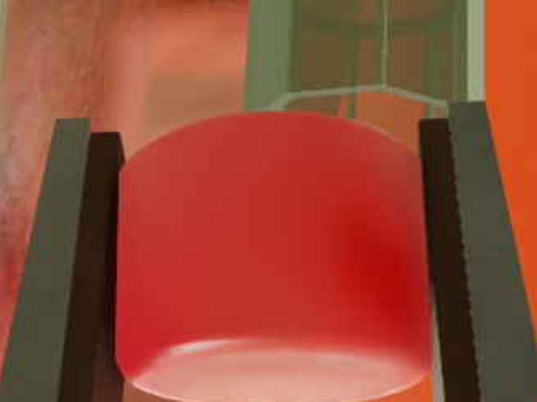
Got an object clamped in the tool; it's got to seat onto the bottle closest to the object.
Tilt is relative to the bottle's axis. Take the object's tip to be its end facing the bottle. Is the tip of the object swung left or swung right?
It's swung left.
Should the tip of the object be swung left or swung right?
It should be swung right.
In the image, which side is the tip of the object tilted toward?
Left
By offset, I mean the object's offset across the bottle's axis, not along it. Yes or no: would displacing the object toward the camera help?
No
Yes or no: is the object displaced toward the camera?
Yes
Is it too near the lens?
Yes
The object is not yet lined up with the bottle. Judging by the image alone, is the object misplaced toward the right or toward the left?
Toward the left
